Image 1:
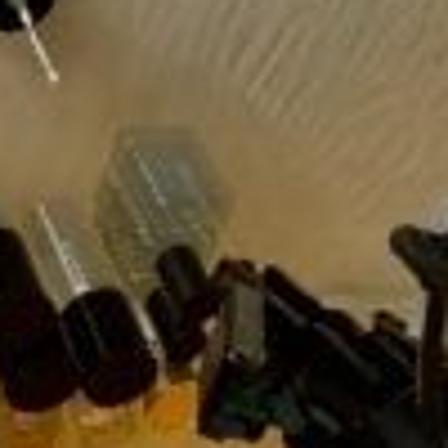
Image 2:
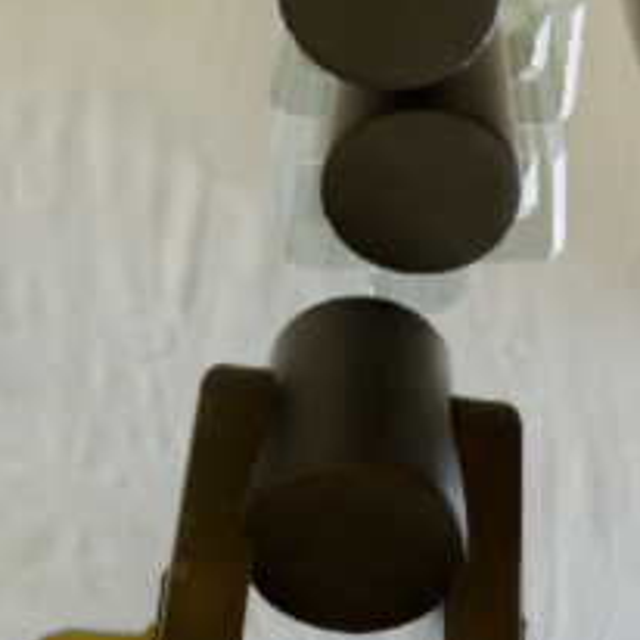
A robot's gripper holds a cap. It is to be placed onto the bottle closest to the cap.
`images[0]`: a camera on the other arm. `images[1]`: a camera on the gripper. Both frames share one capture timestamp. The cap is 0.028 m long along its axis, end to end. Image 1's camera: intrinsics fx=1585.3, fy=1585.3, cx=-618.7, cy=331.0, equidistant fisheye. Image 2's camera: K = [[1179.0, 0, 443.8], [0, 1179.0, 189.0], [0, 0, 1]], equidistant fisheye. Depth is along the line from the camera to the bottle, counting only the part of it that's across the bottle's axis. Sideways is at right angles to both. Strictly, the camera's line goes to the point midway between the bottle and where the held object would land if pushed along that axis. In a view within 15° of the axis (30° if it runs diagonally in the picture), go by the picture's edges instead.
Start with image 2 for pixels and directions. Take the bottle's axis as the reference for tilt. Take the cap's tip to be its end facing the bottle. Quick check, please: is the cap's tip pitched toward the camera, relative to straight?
No

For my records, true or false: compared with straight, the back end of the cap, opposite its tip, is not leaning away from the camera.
True

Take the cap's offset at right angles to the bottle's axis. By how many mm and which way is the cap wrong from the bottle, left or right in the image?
6.0 mm left

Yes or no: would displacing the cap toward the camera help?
No

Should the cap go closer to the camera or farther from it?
Farther
